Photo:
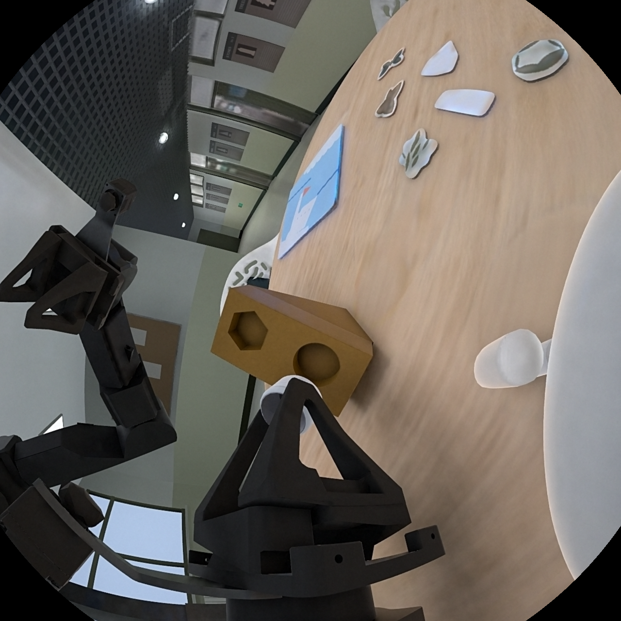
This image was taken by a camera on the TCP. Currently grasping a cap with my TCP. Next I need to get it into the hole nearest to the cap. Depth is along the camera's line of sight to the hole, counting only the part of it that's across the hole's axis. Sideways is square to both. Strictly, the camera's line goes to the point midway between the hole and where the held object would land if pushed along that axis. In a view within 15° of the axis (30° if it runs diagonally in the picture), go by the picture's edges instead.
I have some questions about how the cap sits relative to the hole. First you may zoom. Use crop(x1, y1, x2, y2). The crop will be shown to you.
crop(250, 310, 370, 430)
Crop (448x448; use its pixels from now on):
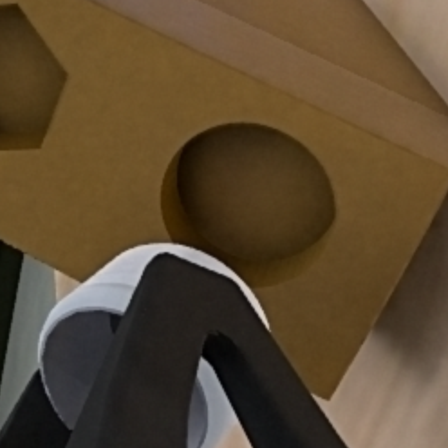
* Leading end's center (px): (186, 327)
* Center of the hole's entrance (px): (246, 207)
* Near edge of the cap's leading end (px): (220, 256)
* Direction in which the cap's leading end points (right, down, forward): [0.42, -0.18, 0.89]
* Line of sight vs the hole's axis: 24°
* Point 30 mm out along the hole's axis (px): (213, 272)
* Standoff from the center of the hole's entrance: 36.0 mm
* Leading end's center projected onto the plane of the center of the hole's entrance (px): (230, 241)
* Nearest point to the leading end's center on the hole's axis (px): (205, 288)

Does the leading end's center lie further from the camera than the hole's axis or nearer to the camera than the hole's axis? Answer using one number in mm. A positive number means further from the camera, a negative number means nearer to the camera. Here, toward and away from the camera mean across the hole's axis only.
+8.3

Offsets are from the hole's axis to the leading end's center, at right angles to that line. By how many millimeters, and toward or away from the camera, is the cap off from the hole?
8.3 mm away from the camera.

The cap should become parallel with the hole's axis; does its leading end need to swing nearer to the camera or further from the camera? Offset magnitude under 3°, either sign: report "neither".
Further
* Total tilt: 13°
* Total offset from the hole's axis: 8.3 mm
